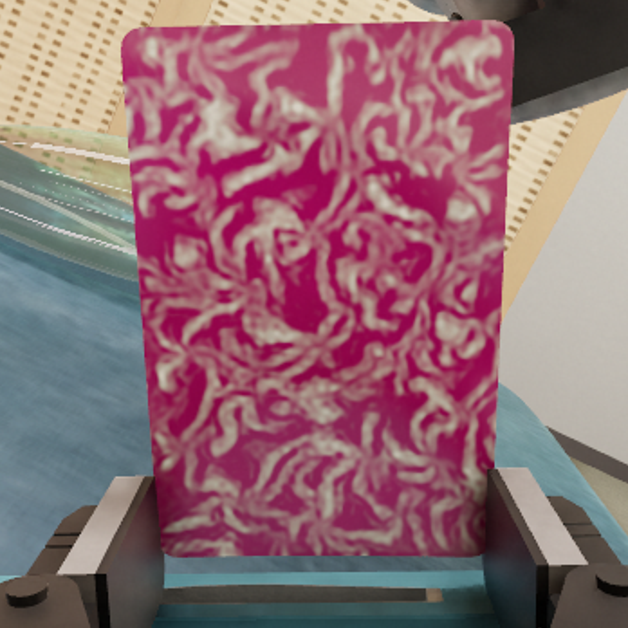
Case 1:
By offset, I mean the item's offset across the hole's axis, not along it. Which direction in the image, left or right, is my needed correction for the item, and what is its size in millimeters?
Left, 13 mm
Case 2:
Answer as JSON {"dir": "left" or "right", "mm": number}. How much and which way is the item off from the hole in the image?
{"dir": "right", "mm": 13}
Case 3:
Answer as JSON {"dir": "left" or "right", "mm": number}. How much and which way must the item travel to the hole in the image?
{"dir": "left", "mm": 13}
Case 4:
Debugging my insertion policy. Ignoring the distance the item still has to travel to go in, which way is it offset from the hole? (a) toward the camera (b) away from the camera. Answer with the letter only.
b
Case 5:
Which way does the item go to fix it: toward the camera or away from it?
Toward the camera, 1 mm.
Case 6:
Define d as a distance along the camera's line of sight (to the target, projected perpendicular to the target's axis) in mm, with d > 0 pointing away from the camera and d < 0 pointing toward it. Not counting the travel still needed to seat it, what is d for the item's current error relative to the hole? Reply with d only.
1
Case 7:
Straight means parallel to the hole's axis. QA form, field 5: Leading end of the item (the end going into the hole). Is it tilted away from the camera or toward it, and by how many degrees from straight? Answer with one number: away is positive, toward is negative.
5°
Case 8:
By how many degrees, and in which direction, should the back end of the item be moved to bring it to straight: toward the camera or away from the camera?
5°, away from the camera
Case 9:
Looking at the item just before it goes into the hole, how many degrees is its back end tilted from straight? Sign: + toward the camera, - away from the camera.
+5°
